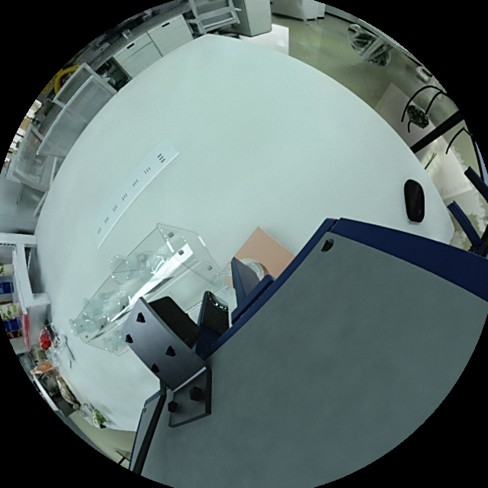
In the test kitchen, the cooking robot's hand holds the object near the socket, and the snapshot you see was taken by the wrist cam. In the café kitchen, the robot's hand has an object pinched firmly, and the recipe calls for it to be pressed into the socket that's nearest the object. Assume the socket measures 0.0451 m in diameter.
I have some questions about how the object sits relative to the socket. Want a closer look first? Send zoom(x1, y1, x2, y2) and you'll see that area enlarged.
zoom(190, 210, 290, 310)
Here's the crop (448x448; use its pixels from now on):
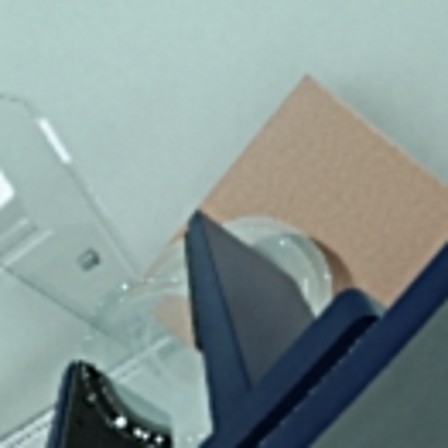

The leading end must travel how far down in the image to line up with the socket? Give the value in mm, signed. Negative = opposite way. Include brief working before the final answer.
Leading end at (260, 288), socket at (288, 302)
Gap along the axis ≈ 20.4 mm
Pushed straight in, it lands at (268, 280)
Its miss has a component of 21.9 px up in the image
Scale that way ≈ 3.02 px/mm
Offset = 21.9 / 3.02 = 7.3 mm
Answer: 7.3

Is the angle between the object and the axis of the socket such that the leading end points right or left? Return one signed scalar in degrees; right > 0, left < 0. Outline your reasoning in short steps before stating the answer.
Leading end at (260, 288)
50 mm back along its center line: (216, 322)
If it were straight, that would be at (234, 316)
The difference has a component of 17.7 px left
At about 4.18 px/mm, that's 17.7 / 4.18 = 4.2 mm
Its tail end leans asin(4.2 / 50) = 5° that way, so its leading end points right
Answer: 5

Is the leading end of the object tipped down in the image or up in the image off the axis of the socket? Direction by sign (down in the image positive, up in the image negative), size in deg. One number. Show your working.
Leading end at (260, 288)
50 mm back along its center line: (216, 322)
If it were straight, that would be at (234, 316)
The difference has a component of 6.5 px down in the image
At about 4.11 px/mm, that's 6.5 / 4.11 = 1.6 mm
Its tail end leans asin(1.6 / 50) = 2° that way, so its leading end points up in the image
Answer: -2

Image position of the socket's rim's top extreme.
(288, 232)

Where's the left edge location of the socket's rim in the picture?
(218, 300)

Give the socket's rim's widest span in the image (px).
139 px

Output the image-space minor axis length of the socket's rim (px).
134 px

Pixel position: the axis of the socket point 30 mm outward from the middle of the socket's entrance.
(279, 318)

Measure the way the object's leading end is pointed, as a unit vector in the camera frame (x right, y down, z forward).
[0.23, 0.00, 0.97]
